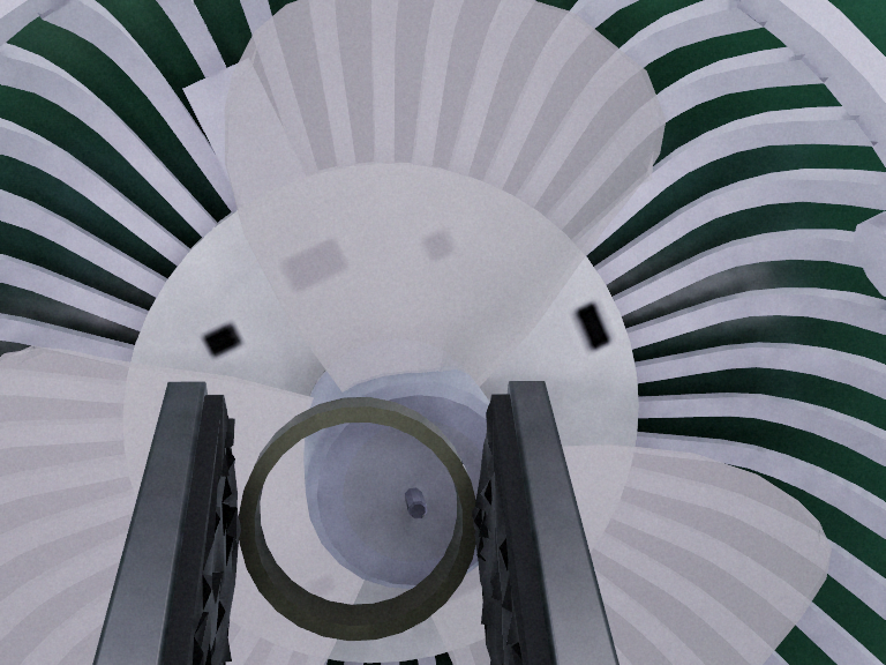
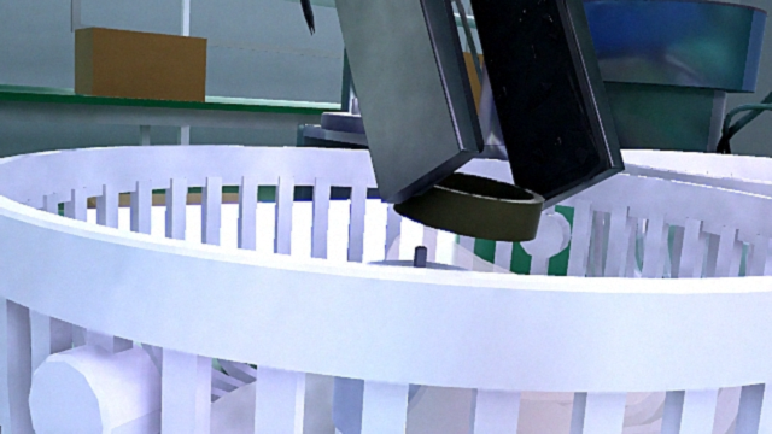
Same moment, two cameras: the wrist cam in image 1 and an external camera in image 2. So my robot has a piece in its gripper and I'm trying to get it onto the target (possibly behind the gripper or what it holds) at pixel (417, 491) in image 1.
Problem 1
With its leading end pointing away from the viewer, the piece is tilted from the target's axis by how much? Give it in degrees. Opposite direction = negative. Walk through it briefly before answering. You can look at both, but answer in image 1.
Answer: If it were straight, the piece would be seen about 21° from end-on
It's seen about 15° from end-on
Its tail end leans 21 - 15 = 6° toward the viewer, so its leading end points away from the viewer
Answer: +6
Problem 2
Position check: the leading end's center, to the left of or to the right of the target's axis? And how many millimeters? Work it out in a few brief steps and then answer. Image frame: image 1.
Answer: Leading end at (359, 508), target at (417, 491)
Gap along the axis ≈ 10.9 mm
Pushed straight on, it lands at (353, 479)
Its miss has a component of 58.6 px to the left
Scale that way ≈ 7.35 px/mm
Offset = 58.6 / 7.35 = 8.0 mm
Answer: left, 8.0 mm
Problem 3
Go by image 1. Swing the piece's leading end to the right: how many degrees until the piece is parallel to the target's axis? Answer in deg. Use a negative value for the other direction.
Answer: -2
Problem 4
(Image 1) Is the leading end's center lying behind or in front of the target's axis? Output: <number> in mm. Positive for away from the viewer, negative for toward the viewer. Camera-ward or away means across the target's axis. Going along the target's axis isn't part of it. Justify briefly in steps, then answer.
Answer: Image 1: leading end at (359, 508), target at (417, 491)
Image 2: leading end at (464, 220), target at (418, 275)
Let g be the gap along the axis, d the offset away from image 1's camera, and s the offset to the right in image 1
s ≈ -8.0 mm
In image 1 it looks -0.5 mm out along the axis: 0.36 g + 0.93 d + 0.07 s = -0.5
In image 2 it looks 11.5 mm out along the axis: 0.97 g + 0.14 d - 0.18 s = 11.5
Solving: g = 11.0 mm, d = -4.2 mm
Answer: -4.2
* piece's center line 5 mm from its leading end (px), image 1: (359, 519)
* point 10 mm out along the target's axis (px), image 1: (427, 518)
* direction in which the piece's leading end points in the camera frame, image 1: [-0.08, -0.09, 0.99]
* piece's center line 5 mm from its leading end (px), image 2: (469, 196)
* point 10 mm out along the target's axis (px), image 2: (422, 225)
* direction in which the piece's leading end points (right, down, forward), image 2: [-0.18, 0.96, 0.20]
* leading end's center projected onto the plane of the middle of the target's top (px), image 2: (459, 274)
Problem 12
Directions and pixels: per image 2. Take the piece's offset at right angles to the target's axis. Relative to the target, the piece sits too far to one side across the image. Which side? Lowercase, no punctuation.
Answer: right
